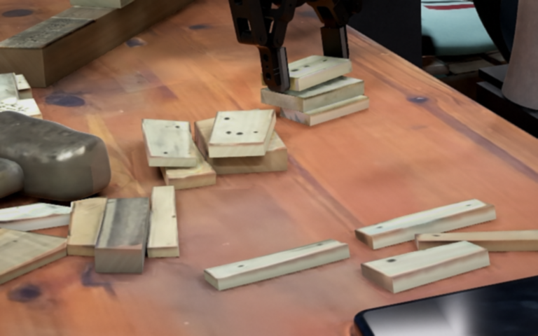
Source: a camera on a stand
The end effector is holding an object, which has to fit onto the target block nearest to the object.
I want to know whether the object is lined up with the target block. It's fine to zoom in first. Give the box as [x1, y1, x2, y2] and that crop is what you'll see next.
[220, 0, 430, 210]
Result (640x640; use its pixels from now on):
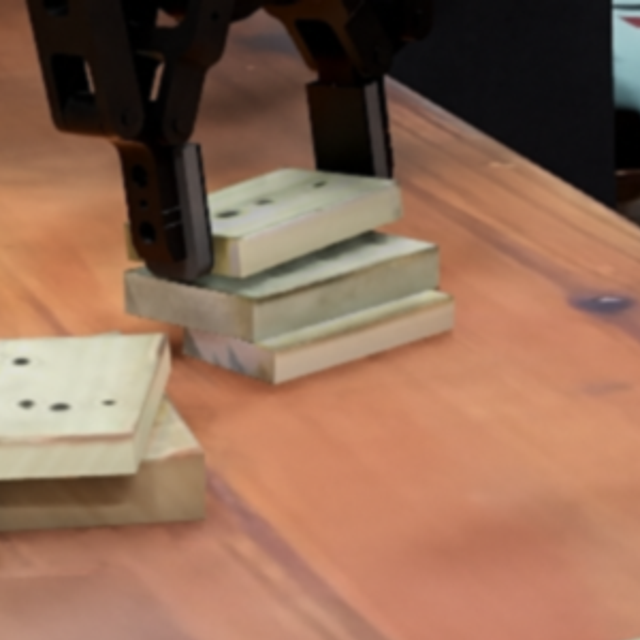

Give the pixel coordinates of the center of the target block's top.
(281, 257)

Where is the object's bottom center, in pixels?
(265, 239)

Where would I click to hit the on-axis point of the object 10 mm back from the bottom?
(261, 205)

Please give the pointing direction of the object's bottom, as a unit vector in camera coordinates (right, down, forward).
[0.13, 0.94, 0.31]

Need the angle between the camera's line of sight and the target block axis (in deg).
73°

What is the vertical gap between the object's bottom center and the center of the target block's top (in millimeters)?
3 mm

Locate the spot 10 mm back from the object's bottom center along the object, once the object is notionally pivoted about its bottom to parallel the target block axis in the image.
(263, 205)

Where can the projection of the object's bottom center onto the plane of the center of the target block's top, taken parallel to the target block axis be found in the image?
(265, 248)

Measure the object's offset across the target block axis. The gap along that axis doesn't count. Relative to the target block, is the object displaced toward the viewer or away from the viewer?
Away from the viewer

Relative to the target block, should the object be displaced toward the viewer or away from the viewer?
Toward the viewer

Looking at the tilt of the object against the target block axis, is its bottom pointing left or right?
right

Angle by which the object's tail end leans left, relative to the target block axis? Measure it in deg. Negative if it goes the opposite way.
4

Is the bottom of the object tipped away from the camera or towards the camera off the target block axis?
towards

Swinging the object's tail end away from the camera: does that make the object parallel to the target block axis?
no
